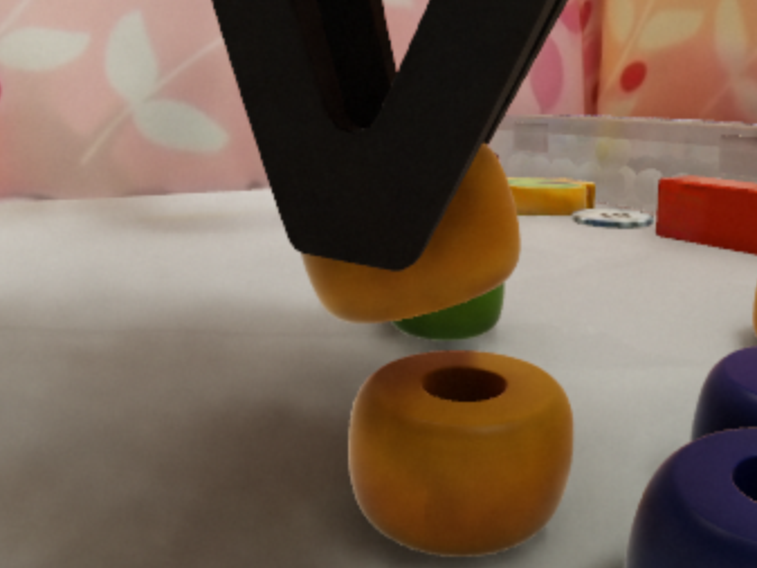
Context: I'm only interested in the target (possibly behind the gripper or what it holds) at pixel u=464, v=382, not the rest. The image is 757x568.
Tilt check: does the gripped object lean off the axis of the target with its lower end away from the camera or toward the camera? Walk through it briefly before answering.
If it were straight, the gripped object would be seen about 74° from end-on
It's seen about 79° from end-on
Its back end leans 79 - 74 = 5° away from the camera, so its lower end points toward the camera
Answer: Toward
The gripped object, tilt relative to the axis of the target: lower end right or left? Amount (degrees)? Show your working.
Lower end at [425, 295]
10 mm back along its center line: [406, 223]
If it were straight, that would be at [427, 221]
The difference has a component of 21.0 px left
At about 7.65 px/mm, that's 21.0 / 7.65 = 2.7 mm
Its back end leans asin(2.7 / 10) = 16° that way, so its lower end points right
Answer: Right, 16 deg
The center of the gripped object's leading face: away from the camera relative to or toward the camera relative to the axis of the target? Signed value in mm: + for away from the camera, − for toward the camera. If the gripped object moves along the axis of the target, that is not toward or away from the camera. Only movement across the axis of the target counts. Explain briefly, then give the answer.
Lower end at [425, 295], target at [464, 382]
Gap along the axis ≈ 8.6 mm
Pushed straight on, it lands at [424, 355]
Its miss has a component of 25.6 px away from the camera
Scale that way ≈ 2.93 px/mm
Offset = 25.6 / 2.93 = 8.7 mm
Answer: 8.7
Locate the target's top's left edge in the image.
[362, 378]
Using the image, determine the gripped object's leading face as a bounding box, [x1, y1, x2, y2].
[332, 266, 519, 328]
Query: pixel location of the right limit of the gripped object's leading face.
[520, 271]
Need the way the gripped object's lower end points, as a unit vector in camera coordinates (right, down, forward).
[0.26, 0.97, 0.02]
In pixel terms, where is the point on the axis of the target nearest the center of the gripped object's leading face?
[466, 317]
